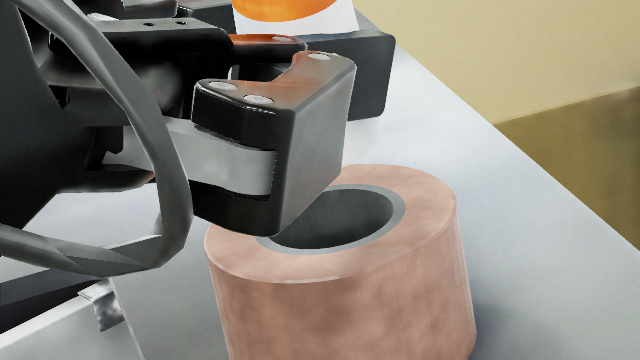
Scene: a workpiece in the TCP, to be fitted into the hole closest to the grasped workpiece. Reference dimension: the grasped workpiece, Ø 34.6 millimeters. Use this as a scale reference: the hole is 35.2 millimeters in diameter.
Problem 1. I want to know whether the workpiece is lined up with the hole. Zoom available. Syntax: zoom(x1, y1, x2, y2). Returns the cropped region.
zoom(190, 0, 530, 340)
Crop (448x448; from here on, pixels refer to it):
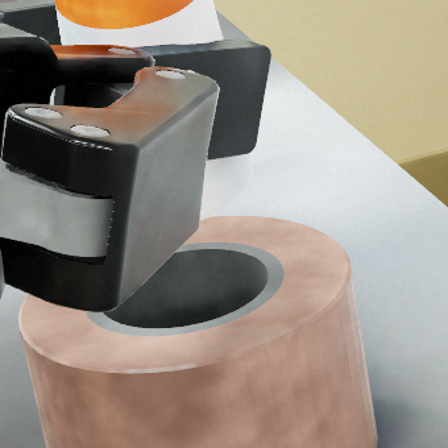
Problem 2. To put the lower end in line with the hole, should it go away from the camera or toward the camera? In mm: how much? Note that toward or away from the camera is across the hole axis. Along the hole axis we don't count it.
1.4 mm toward
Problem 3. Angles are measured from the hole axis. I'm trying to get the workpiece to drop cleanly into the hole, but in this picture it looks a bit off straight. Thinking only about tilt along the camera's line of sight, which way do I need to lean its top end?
Away from the camera
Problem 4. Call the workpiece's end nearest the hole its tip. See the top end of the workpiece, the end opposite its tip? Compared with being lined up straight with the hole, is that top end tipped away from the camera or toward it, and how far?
Toward the camera, 13 degrees.
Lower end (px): (169, 181)
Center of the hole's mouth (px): (183, 287)
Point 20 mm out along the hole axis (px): (166, 199)
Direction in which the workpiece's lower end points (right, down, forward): [0.16, 0.78, 0.60]
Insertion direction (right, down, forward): [0.17, 0.90, 0.41]
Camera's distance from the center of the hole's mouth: 45.9 cm
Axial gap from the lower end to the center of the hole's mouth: 23.2 mm
